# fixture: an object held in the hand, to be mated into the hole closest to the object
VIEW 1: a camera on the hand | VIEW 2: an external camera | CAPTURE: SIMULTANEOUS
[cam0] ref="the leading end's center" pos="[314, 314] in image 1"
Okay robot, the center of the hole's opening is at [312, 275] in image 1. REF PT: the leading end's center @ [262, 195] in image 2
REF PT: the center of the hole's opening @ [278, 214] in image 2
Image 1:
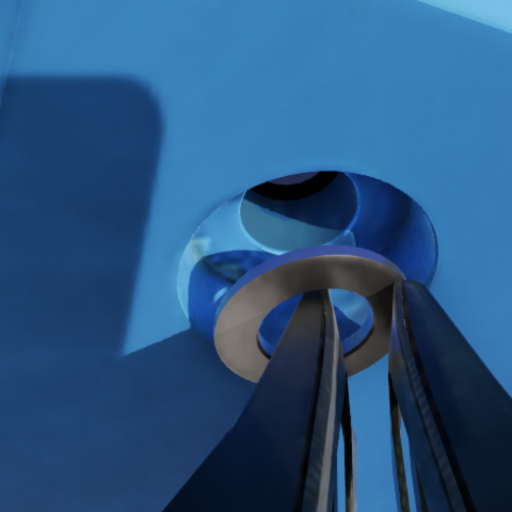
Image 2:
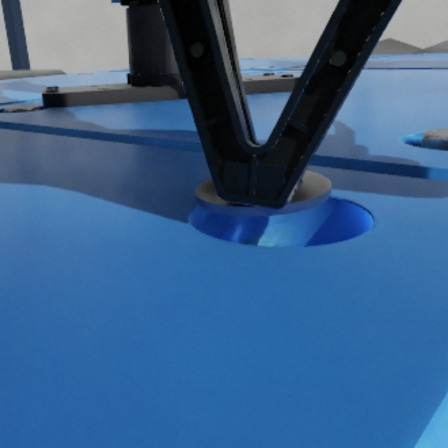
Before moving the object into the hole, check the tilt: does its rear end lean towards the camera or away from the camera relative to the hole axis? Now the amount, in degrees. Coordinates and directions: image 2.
1 degree towards
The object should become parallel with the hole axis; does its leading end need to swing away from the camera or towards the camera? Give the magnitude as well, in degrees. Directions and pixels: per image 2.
1 degree towards
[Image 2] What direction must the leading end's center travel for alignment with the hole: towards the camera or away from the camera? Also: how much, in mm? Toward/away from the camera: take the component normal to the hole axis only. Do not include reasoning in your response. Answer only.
0.9 mm towards
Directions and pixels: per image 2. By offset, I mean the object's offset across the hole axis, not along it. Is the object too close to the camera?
No.
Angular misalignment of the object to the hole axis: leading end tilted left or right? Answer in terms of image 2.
Right
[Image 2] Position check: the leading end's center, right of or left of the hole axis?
Left
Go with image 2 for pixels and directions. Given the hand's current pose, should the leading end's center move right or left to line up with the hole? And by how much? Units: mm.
3.6 mm right
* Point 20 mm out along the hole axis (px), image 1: [333, 394]
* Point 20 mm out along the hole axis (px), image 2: [279, 125]
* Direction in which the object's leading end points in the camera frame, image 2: [0.11, 0.96, 0.26]
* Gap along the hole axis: 4.2 mm
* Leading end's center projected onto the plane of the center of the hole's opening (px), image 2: [262, 212]
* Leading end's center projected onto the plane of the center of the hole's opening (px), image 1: [310, 292]
